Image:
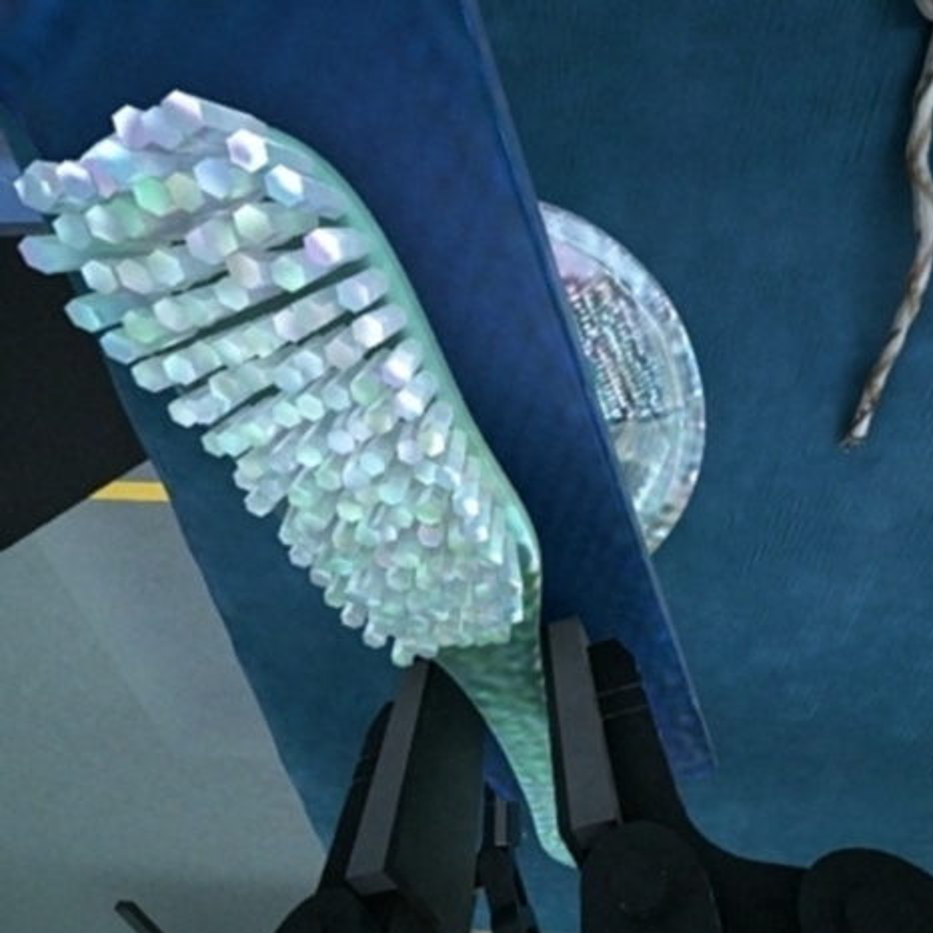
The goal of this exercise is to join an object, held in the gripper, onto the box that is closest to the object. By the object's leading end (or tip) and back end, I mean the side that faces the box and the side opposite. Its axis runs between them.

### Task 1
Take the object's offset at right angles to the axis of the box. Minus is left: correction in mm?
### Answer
-7.8 mm

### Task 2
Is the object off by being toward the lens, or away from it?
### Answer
Away from the lens, 20.2 mm.

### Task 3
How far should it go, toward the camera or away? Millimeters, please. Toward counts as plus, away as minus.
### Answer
+20.2 mm

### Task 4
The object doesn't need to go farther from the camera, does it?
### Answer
No, it doesn't.

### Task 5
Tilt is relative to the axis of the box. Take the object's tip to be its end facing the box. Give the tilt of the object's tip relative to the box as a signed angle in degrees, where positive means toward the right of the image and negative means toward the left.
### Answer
-2°

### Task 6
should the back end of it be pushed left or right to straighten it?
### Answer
left
